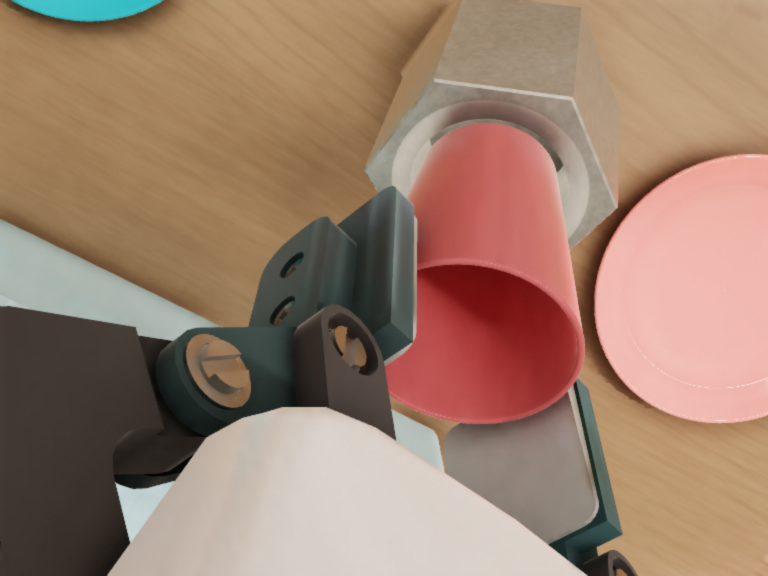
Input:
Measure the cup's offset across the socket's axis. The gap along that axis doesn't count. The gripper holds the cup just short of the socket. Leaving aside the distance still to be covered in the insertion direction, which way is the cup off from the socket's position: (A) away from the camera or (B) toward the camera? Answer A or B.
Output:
B

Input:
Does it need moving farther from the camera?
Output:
Yes.

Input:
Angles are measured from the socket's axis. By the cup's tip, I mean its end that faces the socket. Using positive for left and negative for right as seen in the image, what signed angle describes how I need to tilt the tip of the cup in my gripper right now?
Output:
-3°

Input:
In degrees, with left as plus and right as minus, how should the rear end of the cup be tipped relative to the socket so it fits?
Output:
+3°
